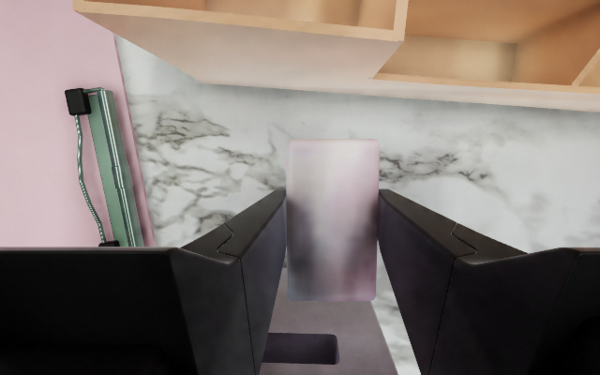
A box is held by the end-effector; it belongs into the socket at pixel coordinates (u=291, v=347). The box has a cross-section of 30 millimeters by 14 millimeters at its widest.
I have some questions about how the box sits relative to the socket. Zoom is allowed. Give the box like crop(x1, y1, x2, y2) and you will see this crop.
crop(100, 5, 470, 375)
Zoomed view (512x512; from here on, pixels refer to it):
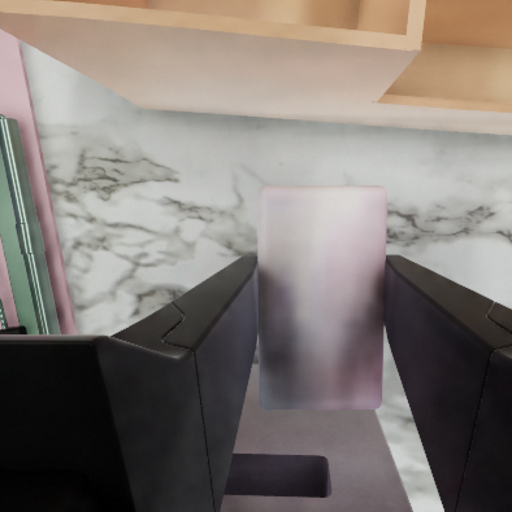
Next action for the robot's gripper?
Turn the box 2 degrees clockwise, as seen from its tail end. Move the box 13.3 mm left and 3.6 mm toward the camera. Then push it straight in.
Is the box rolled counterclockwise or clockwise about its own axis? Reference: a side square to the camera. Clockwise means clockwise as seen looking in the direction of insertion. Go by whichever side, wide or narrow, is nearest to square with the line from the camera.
counterclockwise
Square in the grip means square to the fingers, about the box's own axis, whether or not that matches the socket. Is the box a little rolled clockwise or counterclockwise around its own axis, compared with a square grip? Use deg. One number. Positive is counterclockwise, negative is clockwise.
3
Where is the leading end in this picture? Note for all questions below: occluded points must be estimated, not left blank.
(318, 400)
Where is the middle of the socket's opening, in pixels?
(265, 473)
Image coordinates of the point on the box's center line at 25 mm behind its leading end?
(319, 303)
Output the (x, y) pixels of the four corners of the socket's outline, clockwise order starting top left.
(208, 452), (327, 455), (332, 497), (194, 493)
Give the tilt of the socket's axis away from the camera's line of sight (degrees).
55 degrees
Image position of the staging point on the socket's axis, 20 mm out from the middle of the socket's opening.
(265, 399)
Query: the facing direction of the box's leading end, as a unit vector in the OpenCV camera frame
[0.00, 0.99, 0.10]
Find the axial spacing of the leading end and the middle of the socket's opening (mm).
18.4 mm
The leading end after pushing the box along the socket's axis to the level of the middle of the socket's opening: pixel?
(317, 466)
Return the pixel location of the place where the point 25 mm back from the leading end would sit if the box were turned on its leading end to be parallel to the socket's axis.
(320, 304)
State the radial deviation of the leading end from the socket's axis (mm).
13.8 mm
